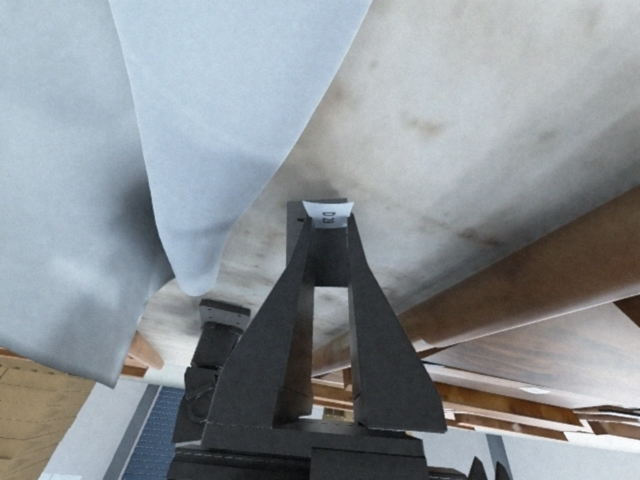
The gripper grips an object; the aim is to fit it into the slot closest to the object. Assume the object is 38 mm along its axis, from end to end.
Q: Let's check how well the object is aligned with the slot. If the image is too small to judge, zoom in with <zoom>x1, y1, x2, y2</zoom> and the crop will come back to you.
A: <zoom>260, 170, 380, 290</zoom>
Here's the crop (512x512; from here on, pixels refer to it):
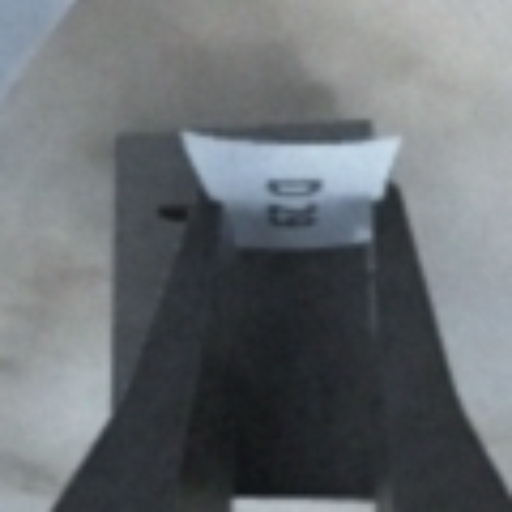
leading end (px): (302, 245)
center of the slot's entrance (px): (228, 214)
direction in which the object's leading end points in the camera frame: [0.06, 0.19, 0.98]
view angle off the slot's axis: 17 degrees
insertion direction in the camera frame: [0.21, 0.10, 0.97]
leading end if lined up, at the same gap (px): (227, 212)
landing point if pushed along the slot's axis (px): (303, 246)
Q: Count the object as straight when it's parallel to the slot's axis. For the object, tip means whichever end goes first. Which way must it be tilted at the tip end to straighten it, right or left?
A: right
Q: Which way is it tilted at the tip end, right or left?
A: left
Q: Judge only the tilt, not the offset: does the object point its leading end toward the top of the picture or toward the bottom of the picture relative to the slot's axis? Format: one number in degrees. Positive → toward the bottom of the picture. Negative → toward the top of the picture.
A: +5
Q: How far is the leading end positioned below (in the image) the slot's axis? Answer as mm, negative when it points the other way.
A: +4.5
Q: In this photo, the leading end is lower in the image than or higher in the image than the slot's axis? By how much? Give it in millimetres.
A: 4.5 mm lower
